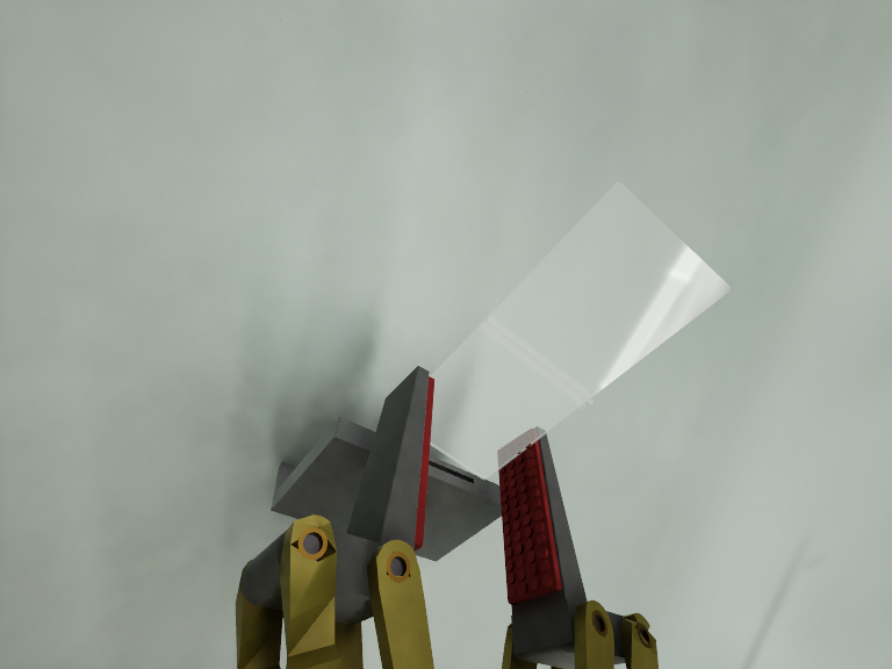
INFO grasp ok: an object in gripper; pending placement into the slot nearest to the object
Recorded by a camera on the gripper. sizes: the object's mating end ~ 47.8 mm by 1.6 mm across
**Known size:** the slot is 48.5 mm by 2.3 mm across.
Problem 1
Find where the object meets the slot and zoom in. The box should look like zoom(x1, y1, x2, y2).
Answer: zoom(250, 40, 730, 520)
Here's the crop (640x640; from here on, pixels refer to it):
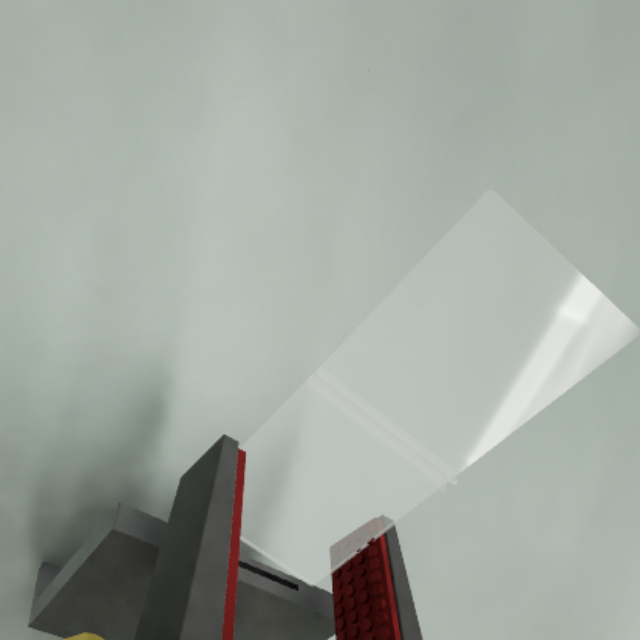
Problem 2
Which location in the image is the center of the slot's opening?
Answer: [236, 562]
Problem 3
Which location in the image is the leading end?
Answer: [252, 545]
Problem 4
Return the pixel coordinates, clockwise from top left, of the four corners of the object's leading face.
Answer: [188, 501], [313, 583], [313, 587], [187, 505]
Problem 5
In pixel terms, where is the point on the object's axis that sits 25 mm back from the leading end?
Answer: [305, 498]
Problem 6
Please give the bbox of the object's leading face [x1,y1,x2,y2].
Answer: [187, 501, 313, 587]
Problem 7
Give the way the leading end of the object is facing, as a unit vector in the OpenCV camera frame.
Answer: [-0.61, 0.66, 0.44]
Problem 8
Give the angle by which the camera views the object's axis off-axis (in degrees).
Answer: 51.7
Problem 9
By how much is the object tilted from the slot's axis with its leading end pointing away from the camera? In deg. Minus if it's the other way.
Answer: -0.2
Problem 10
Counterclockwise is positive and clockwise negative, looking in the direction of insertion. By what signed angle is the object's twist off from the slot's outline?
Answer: -11.8°
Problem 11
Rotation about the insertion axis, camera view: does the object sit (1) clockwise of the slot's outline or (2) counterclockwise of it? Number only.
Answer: 1
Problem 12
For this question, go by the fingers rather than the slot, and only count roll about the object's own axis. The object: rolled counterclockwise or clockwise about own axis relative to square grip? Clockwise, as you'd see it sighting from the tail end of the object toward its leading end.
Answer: Clockwise
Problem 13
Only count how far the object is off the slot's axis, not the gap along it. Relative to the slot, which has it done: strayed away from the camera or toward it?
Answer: away
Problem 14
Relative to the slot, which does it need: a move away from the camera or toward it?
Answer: toward
